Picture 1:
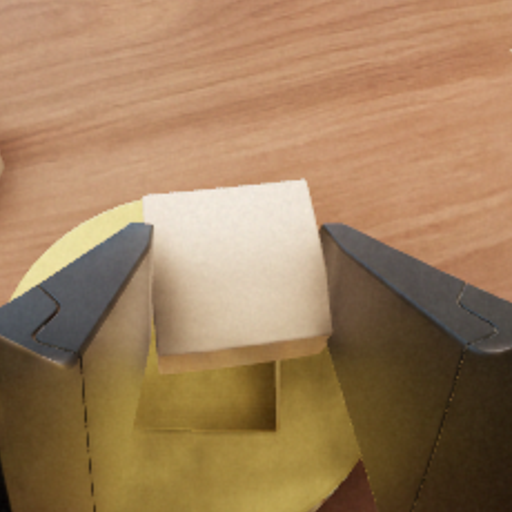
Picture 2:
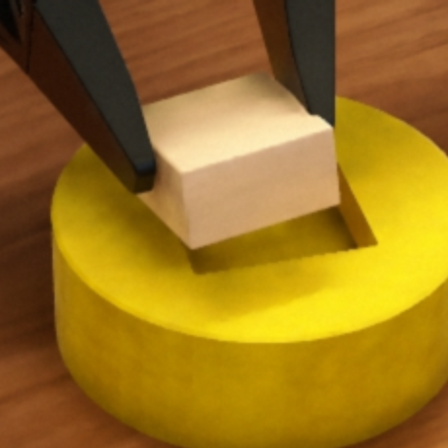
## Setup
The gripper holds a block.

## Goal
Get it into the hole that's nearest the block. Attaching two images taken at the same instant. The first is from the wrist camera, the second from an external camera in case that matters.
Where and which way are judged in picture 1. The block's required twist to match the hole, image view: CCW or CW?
CW
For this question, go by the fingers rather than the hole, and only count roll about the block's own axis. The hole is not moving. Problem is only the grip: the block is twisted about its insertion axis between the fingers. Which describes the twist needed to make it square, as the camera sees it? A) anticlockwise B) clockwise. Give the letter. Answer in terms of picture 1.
B
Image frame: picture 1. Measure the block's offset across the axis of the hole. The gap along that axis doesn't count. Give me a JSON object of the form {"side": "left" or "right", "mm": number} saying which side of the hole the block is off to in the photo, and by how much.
{"side": "right", "mm": 8}
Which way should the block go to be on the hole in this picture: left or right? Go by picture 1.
left
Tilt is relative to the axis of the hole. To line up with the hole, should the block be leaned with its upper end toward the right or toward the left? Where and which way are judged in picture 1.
Its upper end should be leaned toward the left.
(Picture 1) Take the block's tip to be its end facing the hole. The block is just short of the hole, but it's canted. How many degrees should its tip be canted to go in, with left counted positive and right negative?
-3°
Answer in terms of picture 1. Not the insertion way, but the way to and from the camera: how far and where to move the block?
7 mm closer to the camera
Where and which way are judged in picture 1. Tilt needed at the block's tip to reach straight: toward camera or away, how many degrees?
Toward, 11°
